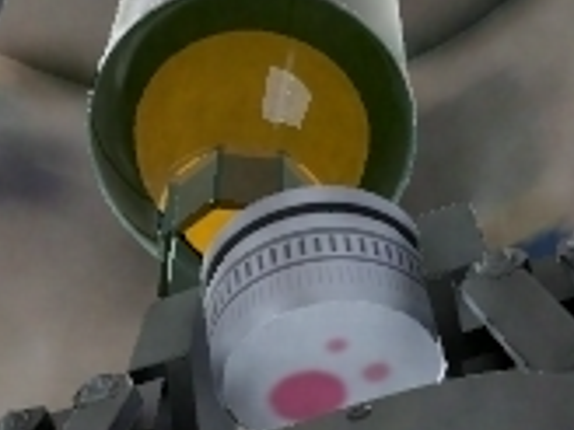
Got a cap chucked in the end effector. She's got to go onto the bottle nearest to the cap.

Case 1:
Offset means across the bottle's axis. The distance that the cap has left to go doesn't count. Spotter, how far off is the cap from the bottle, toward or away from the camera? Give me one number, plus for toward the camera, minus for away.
+3.9 mm
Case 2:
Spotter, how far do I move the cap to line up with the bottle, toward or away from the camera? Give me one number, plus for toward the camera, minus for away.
-3.9 mm
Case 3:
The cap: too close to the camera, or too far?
Too close
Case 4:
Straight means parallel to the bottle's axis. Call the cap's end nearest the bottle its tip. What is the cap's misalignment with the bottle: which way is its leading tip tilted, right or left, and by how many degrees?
Left, 8 degrees
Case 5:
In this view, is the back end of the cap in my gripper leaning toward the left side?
No
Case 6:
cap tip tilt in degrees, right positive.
-8
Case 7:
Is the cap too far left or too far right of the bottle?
right
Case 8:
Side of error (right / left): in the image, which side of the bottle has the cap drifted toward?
Right
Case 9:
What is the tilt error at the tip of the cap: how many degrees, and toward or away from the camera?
11° toward the camera
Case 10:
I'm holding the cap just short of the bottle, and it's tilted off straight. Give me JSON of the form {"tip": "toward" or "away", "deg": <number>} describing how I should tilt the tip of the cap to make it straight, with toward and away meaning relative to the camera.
{"tip": "away", "deg": 11}
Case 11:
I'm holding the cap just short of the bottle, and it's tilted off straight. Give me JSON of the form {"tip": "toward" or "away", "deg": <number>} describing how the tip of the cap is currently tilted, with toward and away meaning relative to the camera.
{"tip": "toward", "deg": 11}
